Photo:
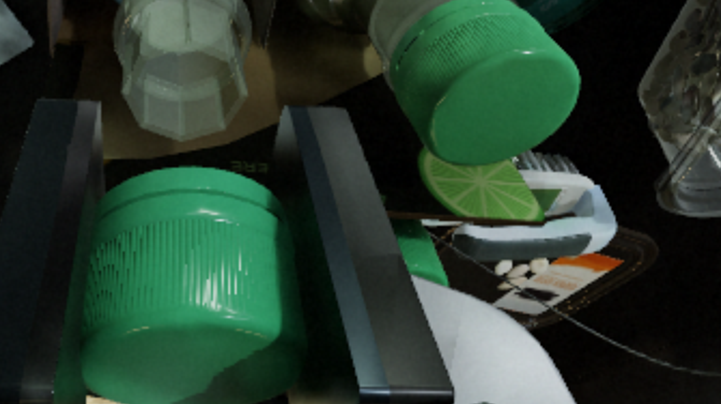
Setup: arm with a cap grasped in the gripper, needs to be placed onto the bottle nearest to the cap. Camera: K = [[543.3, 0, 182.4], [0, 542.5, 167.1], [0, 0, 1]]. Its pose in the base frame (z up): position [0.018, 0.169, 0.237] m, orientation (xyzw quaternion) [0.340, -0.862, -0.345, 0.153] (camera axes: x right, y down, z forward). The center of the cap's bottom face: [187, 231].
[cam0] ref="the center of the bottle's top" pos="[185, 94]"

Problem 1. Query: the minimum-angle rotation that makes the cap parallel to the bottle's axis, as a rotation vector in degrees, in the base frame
[3, 2, 0]

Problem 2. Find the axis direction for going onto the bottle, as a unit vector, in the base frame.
[0.00, 0.00, -1.00]

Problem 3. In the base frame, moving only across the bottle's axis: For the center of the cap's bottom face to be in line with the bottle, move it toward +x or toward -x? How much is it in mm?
0 mm

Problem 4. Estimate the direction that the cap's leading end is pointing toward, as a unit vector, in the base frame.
[0.03, -0.06, -1.00]

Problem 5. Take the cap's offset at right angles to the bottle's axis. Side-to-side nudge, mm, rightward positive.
1 mm

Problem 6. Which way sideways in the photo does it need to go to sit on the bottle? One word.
right

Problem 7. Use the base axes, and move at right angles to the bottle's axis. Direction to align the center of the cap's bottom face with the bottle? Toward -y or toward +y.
-y

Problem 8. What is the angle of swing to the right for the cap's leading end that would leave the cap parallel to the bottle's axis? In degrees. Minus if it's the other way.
-1
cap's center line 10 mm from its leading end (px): [189, 303]
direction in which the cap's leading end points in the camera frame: [-0.01, -0.74, 0.67]
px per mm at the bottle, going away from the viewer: 4.9
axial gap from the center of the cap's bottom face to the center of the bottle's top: 29 mm
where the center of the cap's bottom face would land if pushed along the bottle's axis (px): [181, 95]
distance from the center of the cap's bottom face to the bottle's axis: 1 mm
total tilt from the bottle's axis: 4°
